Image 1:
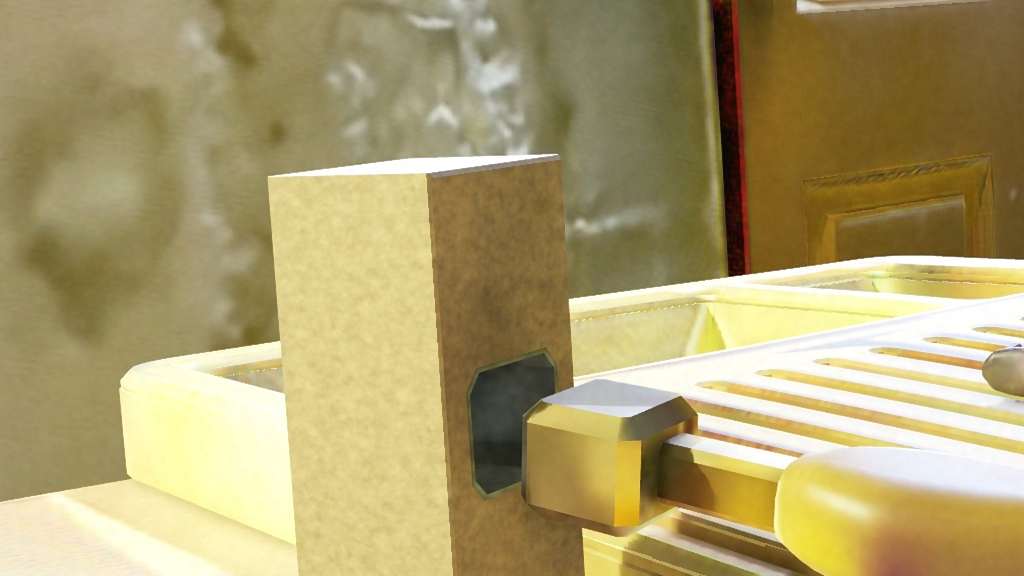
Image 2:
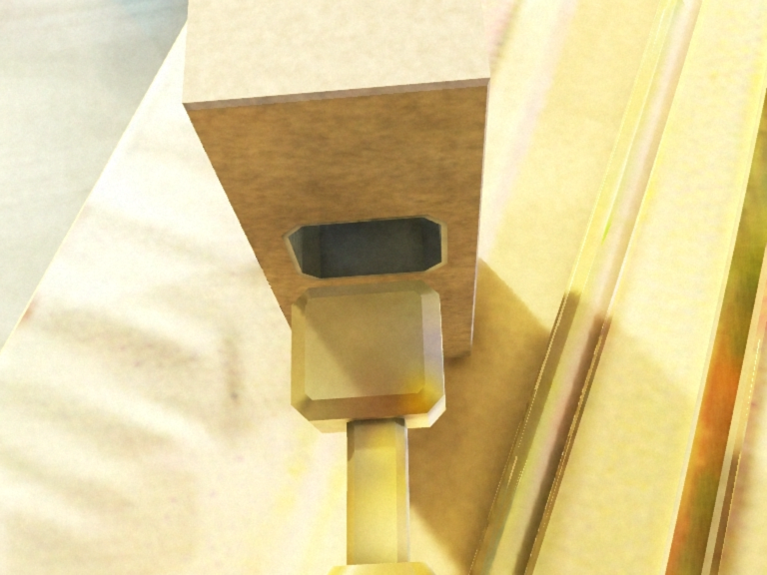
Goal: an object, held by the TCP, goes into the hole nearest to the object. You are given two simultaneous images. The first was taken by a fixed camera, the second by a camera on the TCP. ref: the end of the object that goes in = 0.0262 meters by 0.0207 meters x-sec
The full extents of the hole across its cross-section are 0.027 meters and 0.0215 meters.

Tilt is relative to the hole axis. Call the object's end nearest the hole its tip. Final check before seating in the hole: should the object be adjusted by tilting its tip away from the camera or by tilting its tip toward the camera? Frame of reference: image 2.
It should be adjusted by tilting its tip 6° away from the camera.
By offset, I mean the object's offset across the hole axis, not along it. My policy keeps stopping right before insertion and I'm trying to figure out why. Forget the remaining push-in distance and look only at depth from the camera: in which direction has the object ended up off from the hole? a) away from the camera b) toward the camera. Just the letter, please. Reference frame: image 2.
a
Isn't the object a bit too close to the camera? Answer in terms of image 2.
No
